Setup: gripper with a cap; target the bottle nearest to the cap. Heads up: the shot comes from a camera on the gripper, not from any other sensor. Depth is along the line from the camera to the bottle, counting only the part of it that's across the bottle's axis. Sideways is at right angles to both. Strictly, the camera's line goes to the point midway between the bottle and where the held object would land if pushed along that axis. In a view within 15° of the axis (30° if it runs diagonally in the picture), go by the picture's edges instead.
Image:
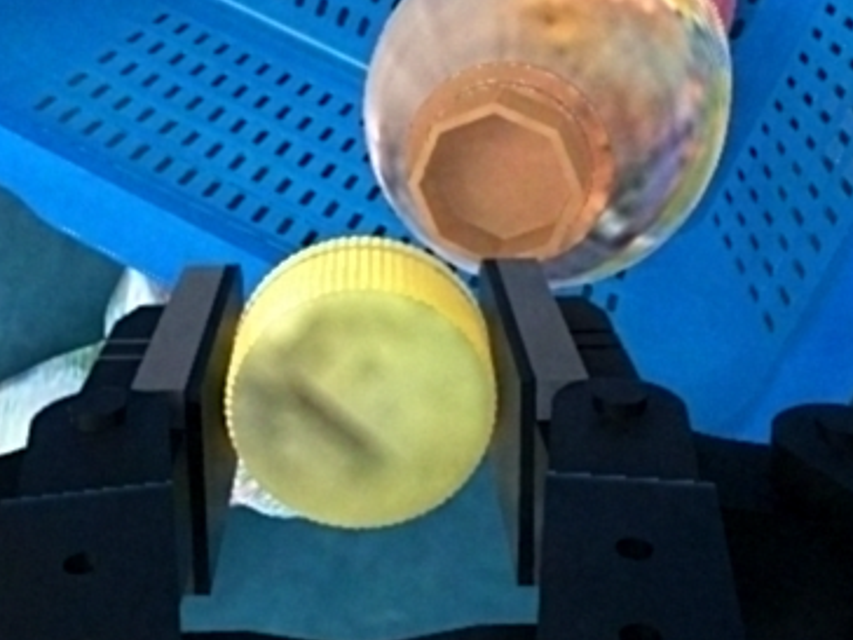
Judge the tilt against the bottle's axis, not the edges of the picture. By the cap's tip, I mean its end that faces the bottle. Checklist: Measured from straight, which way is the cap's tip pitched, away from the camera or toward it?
The tip is pitched 7° away from the camera.
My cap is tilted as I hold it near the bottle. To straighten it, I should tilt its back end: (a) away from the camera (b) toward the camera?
a
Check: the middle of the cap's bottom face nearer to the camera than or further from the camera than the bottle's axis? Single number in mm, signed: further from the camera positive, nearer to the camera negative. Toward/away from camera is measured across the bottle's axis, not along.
14
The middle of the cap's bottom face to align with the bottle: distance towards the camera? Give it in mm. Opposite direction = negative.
14
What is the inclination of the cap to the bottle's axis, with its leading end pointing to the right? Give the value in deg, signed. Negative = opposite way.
-14
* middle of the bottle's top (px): (493, 188)
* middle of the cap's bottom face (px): (362, 356)
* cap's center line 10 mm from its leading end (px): (362, 395)
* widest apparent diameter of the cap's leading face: 255 px
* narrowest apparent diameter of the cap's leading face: 235 px
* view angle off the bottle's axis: 19 degrees
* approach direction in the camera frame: [0.24, -0.22, 0.95]
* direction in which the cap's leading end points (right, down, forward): [-0.03, -0.23, 0.97]
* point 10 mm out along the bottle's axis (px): (481, 210)
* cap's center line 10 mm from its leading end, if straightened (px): (339, 394)
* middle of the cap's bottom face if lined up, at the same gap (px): (444, 279)
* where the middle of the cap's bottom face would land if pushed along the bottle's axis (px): (425, 254)
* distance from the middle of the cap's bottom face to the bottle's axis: 15 mm
